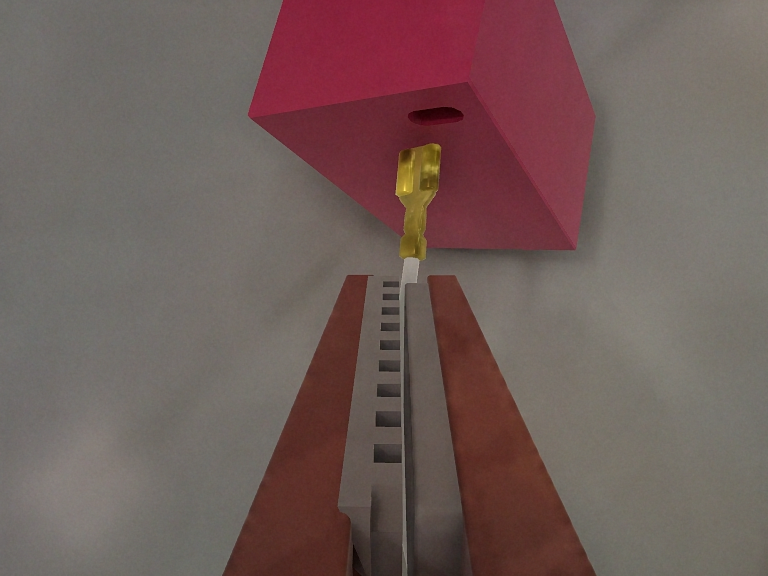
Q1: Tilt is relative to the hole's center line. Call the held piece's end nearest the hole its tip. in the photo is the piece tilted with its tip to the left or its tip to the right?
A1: left
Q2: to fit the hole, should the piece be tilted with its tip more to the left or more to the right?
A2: right
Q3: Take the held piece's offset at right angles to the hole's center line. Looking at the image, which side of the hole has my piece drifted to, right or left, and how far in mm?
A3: Left, 1.3 mm
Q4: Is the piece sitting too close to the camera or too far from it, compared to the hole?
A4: Too far
